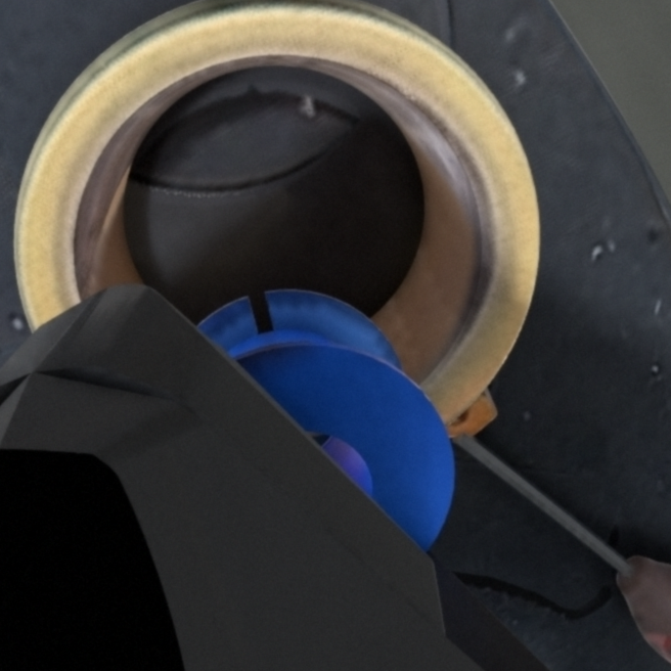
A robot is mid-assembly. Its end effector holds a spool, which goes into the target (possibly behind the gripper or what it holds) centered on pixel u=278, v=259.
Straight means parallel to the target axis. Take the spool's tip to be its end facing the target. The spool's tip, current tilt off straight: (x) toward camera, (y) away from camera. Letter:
y

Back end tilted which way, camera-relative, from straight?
Toward the camera.

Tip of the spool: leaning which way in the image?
Left

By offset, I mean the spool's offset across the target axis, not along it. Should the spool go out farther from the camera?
No

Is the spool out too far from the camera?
Yes

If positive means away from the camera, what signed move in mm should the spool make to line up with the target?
-30.6 mm
